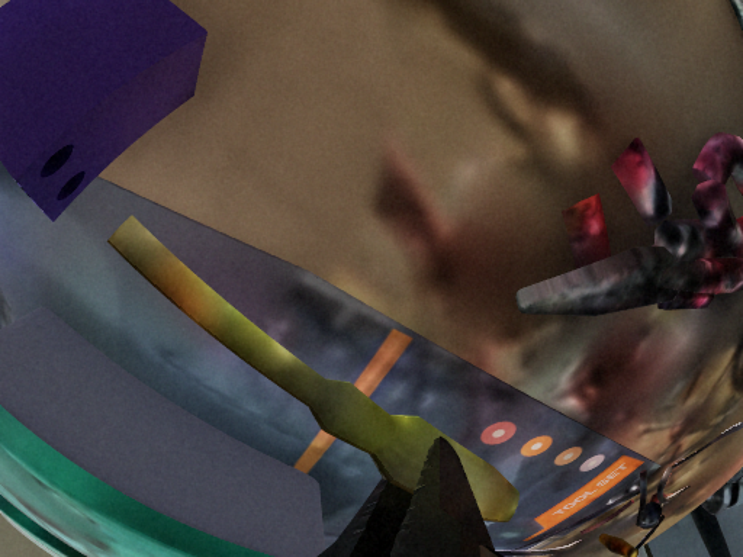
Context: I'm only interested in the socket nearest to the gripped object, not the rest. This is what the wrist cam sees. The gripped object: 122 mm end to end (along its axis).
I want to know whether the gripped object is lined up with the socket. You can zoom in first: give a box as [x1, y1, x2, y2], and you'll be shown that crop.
[0, 100, 250, 350]
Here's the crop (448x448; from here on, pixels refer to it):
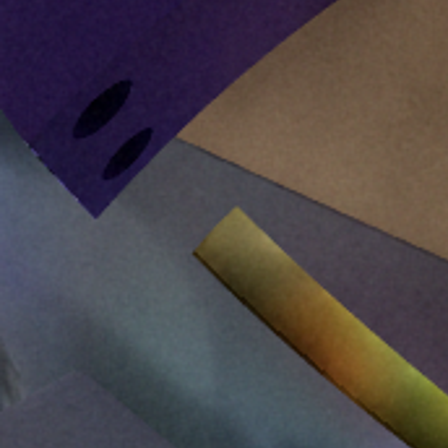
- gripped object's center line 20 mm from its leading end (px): (360, 367)

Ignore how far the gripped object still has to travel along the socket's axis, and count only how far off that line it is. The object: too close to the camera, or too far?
Too close

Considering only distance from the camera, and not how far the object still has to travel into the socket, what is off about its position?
It is too close to the camera
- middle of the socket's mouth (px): (102, 109)

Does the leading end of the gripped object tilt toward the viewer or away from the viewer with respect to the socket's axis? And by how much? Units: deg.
1° toward
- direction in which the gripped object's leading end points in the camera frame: [-0.69, -0.65, -0.31]
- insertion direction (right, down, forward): [-0.70, -0.65, -0.31]
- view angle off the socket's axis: 57°
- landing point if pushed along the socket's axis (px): (97, 101)
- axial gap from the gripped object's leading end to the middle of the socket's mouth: 20.4 mm

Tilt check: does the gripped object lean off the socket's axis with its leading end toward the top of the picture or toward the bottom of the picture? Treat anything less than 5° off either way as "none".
none
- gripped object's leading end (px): (213, 228)
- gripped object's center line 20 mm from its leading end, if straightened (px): (361, 366)
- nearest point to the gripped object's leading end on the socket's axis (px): (216, 233)
